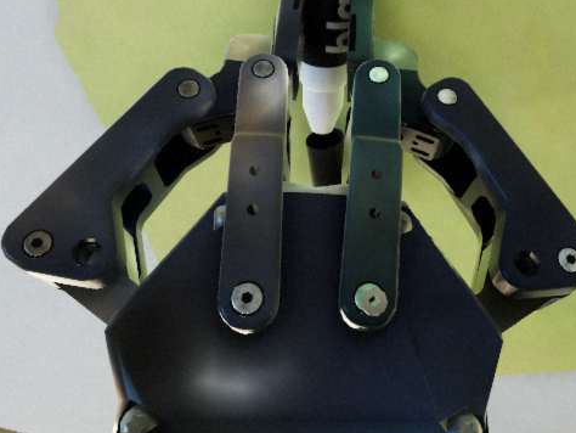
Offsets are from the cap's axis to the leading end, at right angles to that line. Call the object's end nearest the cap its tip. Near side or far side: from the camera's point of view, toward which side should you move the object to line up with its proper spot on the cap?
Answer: Far side

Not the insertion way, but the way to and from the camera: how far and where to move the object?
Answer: 2.1 mm farther from the camera

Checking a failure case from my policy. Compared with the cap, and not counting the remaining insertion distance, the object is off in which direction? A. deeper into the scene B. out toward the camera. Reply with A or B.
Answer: B

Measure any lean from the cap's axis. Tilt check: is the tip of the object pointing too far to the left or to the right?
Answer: left

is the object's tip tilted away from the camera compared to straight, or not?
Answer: yes

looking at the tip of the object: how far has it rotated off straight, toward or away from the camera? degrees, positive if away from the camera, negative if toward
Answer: +3°
